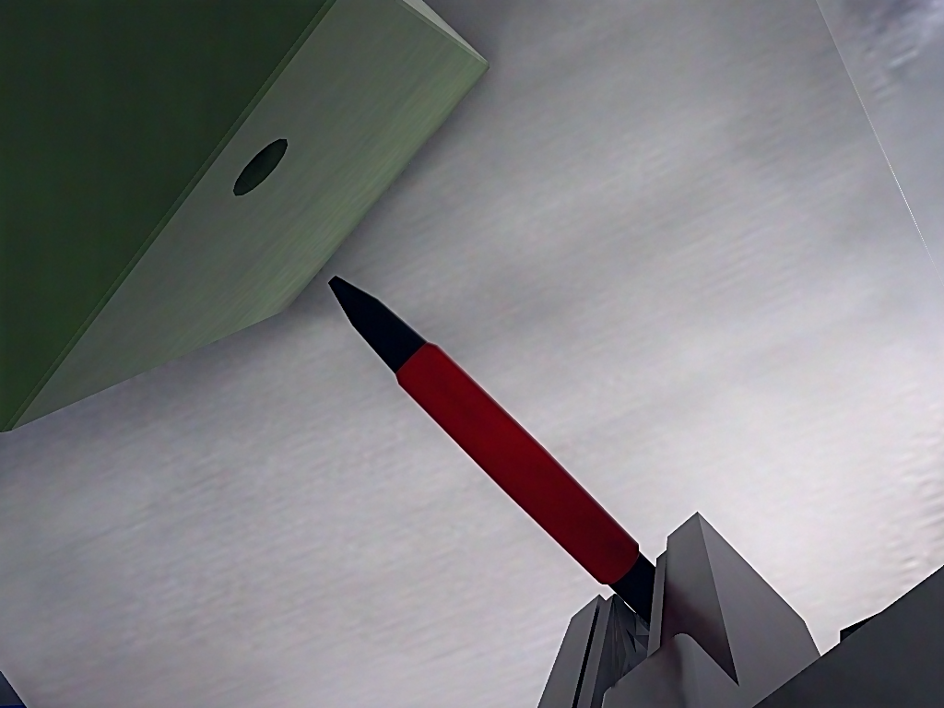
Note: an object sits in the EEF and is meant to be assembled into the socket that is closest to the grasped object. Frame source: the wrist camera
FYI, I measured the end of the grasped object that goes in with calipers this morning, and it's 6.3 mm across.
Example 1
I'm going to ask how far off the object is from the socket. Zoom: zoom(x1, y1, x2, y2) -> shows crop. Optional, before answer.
zoom(50, 20, 590, 560)
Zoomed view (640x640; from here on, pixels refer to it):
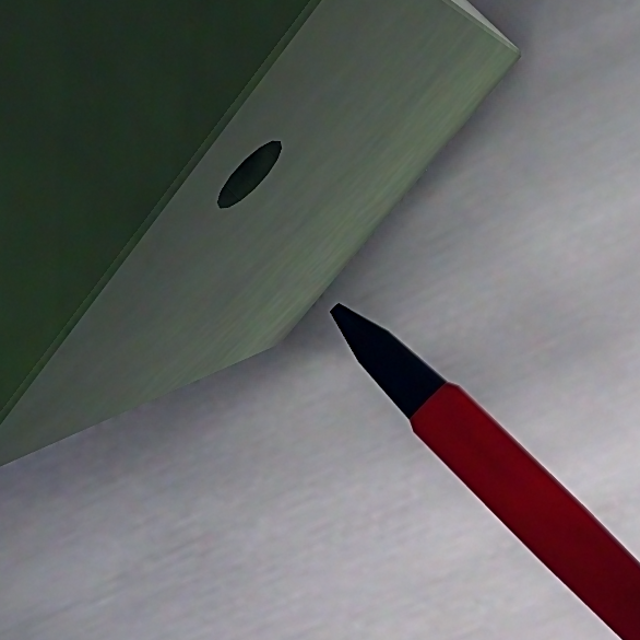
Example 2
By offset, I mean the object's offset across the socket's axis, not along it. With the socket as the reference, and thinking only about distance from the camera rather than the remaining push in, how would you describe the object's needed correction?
Further from the camera
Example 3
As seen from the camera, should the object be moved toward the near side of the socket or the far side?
far
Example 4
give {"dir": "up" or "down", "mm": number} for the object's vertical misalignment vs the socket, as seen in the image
{"dir": "down", "mm": 3.6}
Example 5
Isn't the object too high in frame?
No
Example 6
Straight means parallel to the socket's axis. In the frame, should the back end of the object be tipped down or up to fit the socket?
up
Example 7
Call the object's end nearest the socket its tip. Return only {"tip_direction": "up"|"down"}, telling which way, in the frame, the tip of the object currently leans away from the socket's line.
{"tip_direction": "up"}
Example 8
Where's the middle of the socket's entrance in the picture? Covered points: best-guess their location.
[250, 174]
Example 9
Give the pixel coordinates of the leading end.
[334, 307]
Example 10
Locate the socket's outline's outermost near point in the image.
[240, 164]
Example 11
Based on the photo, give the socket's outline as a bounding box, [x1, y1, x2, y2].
[217, 140, 281, 208]
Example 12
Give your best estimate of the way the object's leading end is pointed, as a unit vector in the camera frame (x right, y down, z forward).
[-0.71, -0.70, 0.00]
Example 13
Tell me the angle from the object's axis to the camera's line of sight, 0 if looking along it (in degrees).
80.0°
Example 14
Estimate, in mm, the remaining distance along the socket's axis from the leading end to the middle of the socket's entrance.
14.3 mm
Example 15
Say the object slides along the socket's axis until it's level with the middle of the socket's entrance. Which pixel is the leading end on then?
[218, 199]
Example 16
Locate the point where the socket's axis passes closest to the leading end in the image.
[363, 280]
